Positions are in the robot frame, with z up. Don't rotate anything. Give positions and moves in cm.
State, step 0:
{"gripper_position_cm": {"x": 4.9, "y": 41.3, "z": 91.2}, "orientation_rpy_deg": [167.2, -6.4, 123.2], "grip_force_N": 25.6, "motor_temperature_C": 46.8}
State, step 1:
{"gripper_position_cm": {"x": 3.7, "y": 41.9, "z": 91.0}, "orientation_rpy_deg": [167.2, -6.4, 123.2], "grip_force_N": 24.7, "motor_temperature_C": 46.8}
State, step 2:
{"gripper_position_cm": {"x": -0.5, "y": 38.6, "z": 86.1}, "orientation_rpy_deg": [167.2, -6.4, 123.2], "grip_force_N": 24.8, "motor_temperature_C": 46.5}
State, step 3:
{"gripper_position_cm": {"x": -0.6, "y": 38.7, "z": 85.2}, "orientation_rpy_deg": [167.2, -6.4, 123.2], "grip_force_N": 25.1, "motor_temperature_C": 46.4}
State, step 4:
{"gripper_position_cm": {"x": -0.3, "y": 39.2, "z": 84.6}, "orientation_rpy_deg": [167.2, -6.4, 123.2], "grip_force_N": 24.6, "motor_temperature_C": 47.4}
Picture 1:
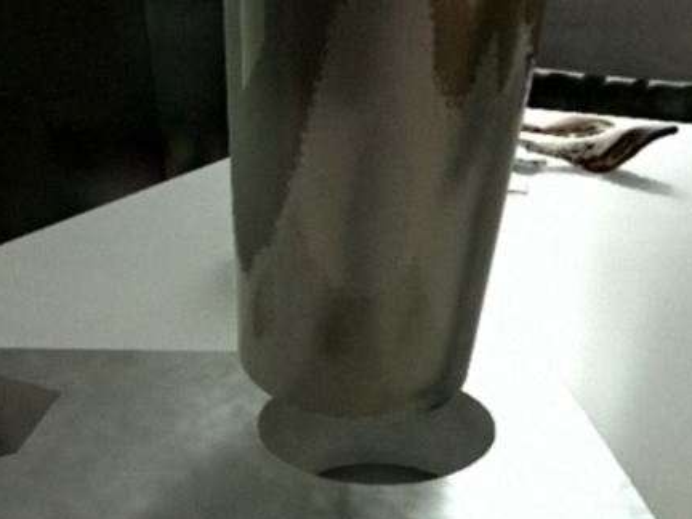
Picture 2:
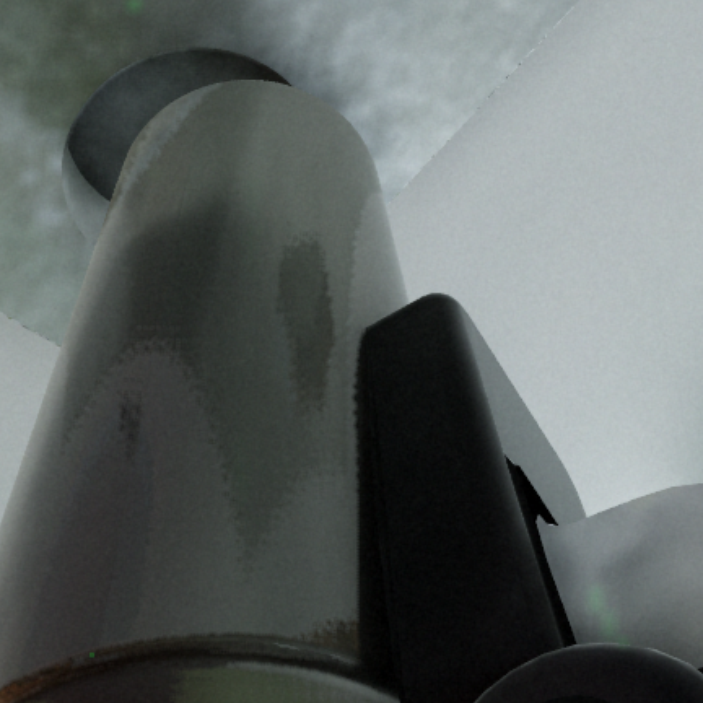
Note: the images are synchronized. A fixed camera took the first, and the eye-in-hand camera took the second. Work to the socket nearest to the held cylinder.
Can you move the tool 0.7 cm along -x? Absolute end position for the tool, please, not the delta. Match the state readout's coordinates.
{"x": -1.0, "y": 39.2, "z": 84.6}

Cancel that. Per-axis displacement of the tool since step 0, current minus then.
{"x": -5.2, "y": -2.1, "z": -6.6}
